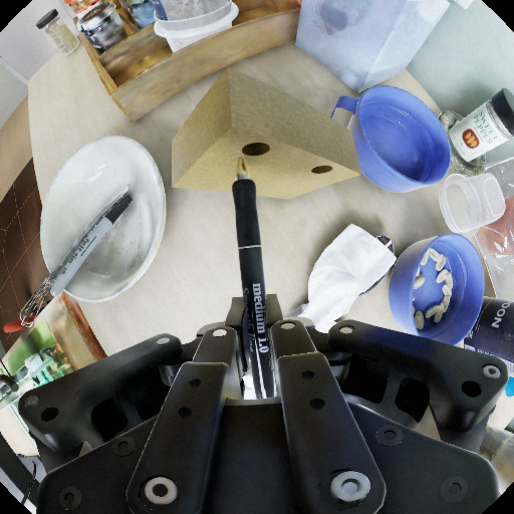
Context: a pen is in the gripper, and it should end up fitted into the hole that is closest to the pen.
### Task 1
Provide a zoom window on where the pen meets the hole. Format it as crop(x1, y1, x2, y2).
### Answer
crop(160, 110, 300, 250)
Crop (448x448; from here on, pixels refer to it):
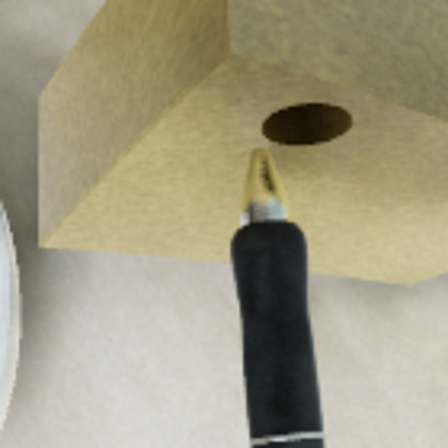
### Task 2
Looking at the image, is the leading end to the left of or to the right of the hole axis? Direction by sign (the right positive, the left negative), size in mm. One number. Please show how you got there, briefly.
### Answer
Leading end at (259, 150), hole at (307, 125)
Gap along the axis ≈ 0.2 mm
Pushed straight in, it lands at (259, 149)
Its miss has a component of 49.4 px to the left
Scale that way ≈ 6.4 px/mm
Offset = 49.4 / 6.4 = 7.7 mm
So: -7.7
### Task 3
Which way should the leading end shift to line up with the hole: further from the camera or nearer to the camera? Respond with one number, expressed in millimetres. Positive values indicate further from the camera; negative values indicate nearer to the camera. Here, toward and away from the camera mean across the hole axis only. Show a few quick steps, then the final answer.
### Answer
Leading end at (259, 150), hole at (307, 125)
Gap along the axis ≈ 0.2 mm
Pushed straight in, it lands at (259, 149)
Its miss has a component of 18.8 px further from the camera
Scale that way ≈ 2.82 px/mm
Offset = 18.8 / 2.82 = 6.7 mm
So: -6.7
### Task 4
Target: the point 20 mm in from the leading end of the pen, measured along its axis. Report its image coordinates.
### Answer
(270, 267)
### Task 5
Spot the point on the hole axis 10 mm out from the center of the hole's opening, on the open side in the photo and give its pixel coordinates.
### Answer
(313, 184)
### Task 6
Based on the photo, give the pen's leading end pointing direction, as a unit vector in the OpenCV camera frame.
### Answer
[-0.10, -1.00, 0.01]
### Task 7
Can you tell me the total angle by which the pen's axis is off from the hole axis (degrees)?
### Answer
1
